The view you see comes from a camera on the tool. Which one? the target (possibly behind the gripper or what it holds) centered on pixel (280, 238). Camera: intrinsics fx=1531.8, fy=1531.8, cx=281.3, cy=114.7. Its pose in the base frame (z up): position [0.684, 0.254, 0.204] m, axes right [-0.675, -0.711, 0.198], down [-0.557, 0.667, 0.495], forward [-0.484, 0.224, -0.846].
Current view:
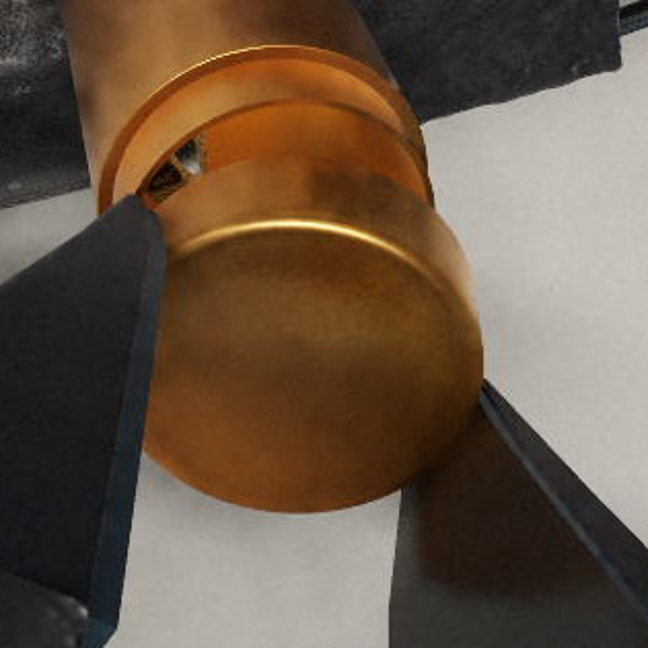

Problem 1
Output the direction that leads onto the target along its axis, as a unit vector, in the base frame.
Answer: [0.00, 0.00, -1.00]
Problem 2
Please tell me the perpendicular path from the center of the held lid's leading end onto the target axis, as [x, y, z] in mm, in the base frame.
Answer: [3.3, -2.6, 0.0]
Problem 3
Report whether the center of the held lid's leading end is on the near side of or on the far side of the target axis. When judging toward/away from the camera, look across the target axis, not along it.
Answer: far side
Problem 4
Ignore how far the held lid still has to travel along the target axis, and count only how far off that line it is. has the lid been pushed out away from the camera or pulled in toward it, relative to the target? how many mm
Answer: pushed out away from the camera, 4.1 mm
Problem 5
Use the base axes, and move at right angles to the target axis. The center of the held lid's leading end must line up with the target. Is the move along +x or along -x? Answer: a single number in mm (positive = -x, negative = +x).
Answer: -3.3
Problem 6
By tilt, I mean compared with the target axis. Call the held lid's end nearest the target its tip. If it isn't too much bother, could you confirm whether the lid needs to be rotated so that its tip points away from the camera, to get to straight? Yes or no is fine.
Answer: No
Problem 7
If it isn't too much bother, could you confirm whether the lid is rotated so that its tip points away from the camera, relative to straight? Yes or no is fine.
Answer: Yes
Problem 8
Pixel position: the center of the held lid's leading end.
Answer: (296, 307)
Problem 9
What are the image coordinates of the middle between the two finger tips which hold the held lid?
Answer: (292, 308)
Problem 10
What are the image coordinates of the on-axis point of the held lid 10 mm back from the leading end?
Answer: (293, 375)
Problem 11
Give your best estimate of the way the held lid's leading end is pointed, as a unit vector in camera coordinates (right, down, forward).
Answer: [0.03, -0.49, 0.87]
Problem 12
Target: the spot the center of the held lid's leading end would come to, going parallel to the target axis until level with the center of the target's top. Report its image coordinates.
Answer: (284, 273)
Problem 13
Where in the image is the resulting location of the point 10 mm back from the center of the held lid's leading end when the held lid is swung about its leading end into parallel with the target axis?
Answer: (319, 376)
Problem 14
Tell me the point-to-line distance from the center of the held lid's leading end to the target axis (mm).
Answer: 4.2 mm
